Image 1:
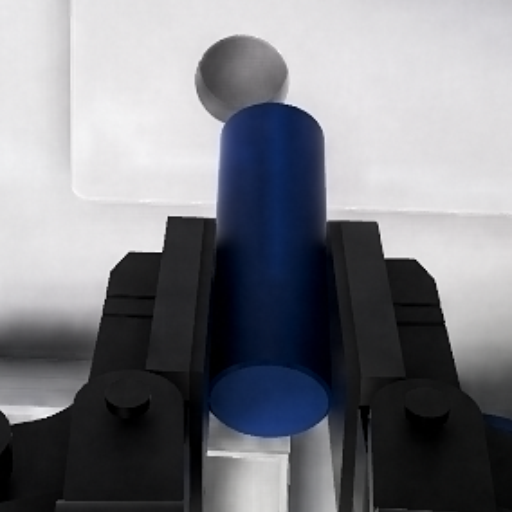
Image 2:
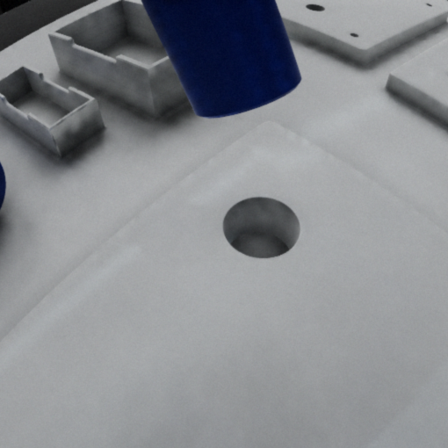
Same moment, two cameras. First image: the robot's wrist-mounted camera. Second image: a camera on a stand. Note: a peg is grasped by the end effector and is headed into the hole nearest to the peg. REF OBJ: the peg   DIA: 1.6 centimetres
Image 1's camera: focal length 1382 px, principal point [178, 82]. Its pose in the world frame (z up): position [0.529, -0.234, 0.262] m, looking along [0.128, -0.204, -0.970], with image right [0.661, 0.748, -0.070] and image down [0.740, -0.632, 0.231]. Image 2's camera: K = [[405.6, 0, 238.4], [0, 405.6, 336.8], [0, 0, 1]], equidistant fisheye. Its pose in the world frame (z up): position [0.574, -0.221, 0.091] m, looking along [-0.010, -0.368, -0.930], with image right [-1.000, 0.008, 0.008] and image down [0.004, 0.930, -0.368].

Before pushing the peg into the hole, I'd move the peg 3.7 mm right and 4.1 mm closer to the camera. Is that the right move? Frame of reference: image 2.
Not yet. That move goes the wrong way. Swing the peg's rear end 21° right and 17° closer to the camera, pivoting on its leading end. Move the peg 3.7 mm right and 4.1 mm farther from the camera. Then slide it straight in.
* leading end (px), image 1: [272, 139]
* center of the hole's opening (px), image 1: [242, 81]
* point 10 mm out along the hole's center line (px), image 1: [240, 94]
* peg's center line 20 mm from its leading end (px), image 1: [270, 234]
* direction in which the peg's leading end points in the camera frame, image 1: [0.06, -0.65, 0.76]
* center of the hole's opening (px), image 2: [261, 225]
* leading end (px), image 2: [248, 95]
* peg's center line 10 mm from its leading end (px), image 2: [223, 33]
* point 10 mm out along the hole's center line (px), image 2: [264, 195]
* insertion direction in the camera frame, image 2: [-0.01, 0.37, 0.93]
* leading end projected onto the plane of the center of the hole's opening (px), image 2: [243, 239]
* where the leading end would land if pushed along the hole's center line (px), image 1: [273, 83]
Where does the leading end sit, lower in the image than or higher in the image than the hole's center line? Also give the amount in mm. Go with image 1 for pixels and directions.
0.4 mm lower
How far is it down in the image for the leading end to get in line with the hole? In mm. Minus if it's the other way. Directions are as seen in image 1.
-0.4
